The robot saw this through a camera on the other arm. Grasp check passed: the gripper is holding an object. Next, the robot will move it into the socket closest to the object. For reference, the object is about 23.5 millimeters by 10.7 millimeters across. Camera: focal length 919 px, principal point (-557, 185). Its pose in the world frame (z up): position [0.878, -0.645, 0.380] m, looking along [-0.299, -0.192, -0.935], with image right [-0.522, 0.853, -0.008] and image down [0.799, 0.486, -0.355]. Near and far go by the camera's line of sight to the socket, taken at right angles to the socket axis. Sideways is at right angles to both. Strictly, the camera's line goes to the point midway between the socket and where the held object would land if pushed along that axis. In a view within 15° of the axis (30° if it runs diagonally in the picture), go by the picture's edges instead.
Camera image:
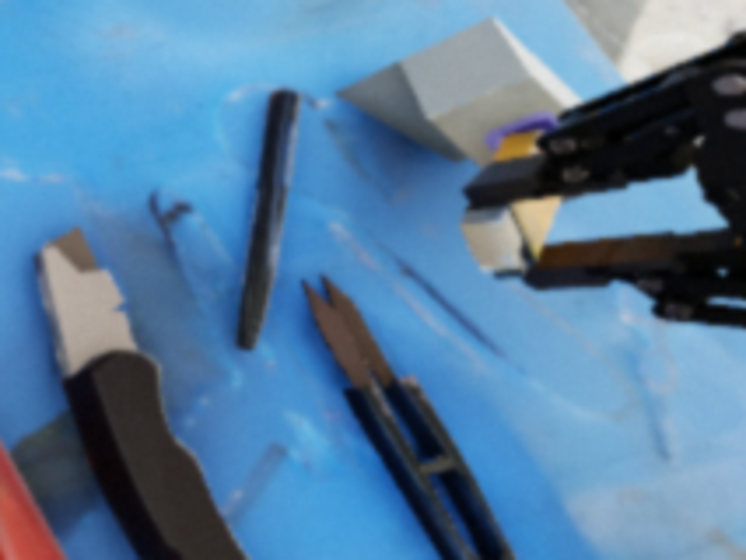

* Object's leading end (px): (535, 159)
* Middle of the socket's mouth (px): (545, 154)
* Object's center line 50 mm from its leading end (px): (510, 214)
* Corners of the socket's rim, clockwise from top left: (490, 139), (546, 117), (601, 168), (543, 189)
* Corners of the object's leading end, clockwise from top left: (502, 134), (544, 127), (569, 183), (527, 189)
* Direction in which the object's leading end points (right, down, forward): [0.77, -0.40, 0.50]
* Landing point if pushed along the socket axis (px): (529, 148)
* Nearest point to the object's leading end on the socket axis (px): (551, 164)
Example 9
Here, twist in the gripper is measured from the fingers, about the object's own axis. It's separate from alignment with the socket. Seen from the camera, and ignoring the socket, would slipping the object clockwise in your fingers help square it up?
No
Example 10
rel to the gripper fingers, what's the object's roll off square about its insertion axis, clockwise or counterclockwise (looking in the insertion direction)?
clockwise
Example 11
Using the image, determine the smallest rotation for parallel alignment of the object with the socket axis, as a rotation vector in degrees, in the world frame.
[-9, -4, 19]
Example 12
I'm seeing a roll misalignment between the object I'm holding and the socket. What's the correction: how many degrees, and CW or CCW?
13° CCW
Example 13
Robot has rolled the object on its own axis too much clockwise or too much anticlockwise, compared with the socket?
clockwise
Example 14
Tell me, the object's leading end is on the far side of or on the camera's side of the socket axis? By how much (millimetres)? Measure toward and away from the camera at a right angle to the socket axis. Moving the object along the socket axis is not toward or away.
Camera's side, 4.1 mm
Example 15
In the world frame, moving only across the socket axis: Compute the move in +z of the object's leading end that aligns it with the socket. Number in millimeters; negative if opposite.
+0.5
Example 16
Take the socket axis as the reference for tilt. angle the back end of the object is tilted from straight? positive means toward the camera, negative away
+17°
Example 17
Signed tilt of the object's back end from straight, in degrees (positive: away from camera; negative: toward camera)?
-17°
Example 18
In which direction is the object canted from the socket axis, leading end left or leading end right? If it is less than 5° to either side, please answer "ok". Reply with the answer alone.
Right
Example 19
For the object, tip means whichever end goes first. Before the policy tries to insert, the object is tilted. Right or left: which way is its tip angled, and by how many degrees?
Right, 14 degrees
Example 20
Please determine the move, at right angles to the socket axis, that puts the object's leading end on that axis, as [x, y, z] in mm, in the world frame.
[-0.2, 4.9, 0.5]
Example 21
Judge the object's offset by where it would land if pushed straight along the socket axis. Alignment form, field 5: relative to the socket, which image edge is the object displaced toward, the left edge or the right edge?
Left edge
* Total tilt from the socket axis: 22°
